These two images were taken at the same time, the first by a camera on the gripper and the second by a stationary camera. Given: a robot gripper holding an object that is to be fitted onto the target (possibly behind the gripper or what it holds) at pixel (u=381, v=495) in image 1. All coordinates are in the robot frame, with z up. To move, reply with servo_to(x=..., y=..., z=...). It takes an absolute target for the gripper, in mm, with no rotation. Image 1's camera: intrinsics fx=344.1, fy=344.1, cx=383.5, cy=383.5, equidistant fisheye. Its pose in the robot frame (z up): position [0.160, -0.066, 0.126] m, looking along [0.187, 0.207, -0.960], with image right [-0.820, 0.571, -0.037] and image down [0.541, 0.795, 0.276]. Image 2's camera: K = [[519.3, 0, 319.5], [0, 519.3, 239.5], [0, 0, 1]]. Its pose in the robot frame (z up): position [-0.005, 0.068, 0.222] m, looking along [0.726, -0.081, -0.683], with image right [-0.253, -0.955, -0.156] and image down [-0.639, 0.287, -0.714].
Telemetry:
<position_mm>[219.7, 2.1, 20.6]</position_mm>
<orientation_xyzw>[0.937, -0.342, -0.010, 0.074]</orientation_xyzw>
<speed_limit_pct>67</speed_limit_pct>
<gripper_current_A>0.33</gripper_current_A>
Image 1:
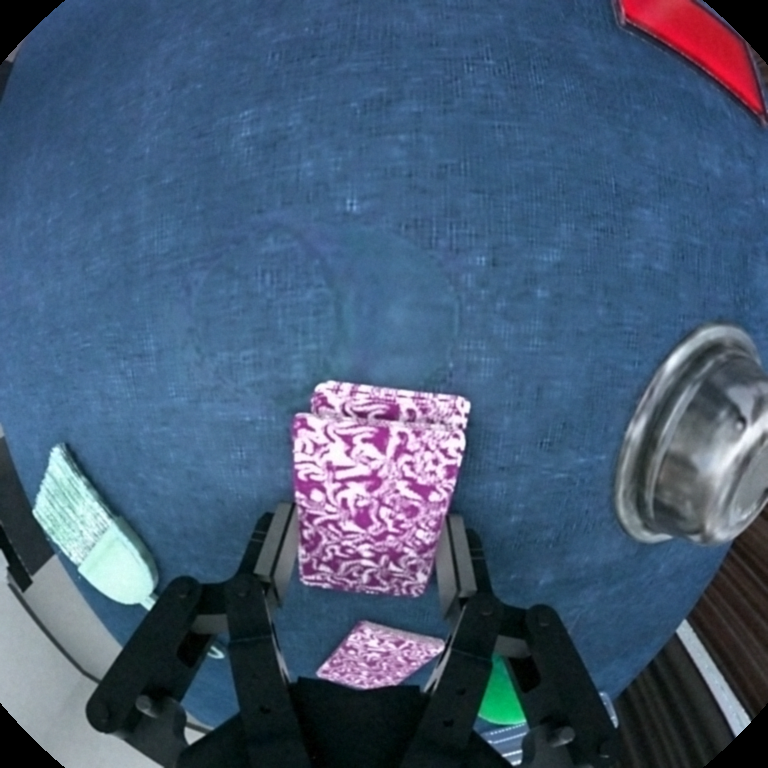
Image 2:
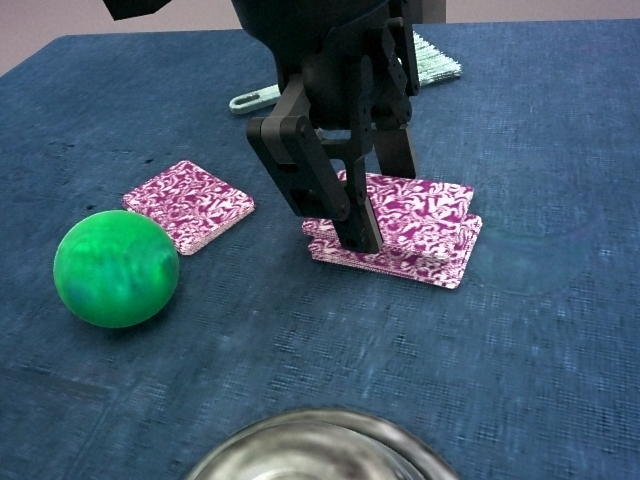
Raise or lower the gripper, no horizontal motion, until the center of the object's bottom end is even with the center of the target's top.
servo_to(x=219.7, y=2.1, z=9.4)

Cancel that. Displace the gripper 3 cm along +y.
servo_to(x=219.7, y=32.1, z=20.6)
